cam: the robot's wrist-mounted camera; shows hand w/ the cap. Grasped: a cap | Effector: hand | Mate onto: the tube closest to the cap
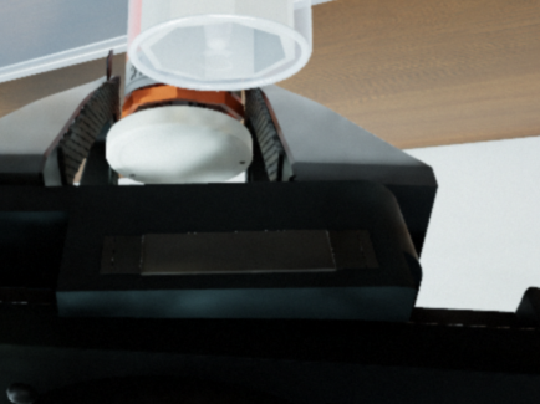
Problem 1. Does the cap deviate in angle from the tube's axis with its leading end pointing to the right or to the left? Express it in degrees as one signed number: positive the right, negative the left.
-1

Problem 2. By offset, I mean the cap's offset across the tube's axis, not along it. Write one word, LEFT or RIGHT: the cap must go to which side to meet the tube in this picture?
RIGHT

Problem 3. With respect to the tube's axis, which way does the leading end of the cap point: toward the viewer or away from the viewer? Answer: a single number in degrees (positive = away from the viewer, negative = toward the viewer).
10

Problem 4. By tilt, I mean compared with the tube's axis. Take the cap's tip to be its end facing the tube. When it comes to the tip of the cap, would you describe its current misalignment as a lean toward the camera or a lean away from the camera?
Away

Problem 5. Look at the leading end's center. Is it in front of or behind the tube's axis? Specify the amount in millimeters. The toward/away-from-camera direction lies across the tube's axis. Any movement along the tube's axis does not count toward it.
behind, 2 mm

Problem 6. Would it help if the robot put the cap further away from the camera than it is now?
No
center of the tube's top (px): (181, 118)
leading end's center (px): (178, 140)
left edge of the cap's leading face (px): (106, 139)
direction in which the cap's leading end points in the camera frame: [0.05, -0.87, 0.49]
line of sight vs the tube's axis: 71°
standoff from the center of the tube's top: 5 mm
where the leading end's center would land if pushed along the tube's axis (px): (179, 121)
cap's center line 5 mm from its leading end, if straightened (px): (178, 161)
